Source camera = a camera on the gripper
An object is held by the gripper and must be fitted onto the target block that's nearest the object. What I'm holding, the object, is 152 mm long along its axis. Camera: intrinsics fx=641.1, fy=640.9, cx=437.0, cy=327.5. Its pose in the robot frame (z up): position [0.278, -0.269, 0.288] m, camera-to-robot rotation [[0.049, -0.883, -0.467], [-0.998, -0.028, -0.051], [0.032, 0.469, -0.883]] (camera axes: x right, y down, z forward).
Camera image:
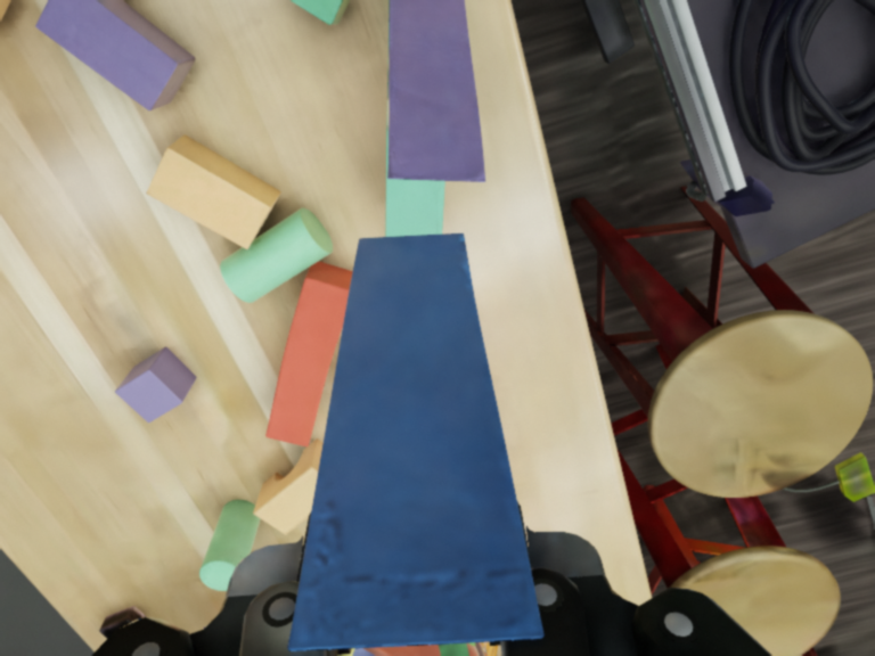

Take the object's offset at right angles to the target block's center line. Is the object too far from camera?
Yes
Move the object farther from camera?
No
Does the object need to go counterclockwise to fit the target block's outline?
No
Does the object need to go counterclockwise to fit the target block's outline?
No
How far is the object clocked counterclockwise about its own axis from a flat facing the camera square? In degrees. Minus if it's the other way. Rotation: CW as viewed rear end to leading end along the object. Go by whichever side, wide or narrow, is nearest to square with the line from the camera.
2
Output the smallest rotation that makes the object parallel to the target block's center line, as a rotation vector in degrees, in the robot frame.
[0, 1, 0]
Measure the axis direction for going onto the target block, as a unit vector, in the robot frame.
[0.00, 0.00, -1.00]
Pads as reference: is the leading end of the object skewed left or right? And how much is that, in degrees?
0°
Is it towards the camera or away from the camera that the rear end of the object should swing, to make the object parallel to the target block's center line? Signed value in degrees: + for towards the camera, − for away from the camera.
1
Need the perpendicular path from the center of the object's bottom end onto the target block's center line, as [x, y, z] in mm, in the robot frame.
[8.1, 0.0, 0.0]
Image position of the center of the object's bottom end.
(416, 329)
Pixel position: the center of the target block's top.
(415, 180)
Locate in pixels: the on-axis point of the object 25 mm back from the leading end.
(416, 364)
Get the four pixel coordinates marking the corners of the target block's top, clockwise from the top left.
(386, 106), (449, 109), (442, 246), (384, 244)
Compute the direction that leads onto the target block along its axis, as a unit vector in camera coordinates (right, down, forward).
[-0.03, -0.47, 0.88]
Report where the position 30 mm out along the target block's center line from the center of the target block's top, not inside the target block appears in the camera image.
(415, 193)
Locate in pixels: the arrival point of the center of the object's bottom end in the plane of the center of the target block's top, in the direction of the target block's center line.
(415, 193)
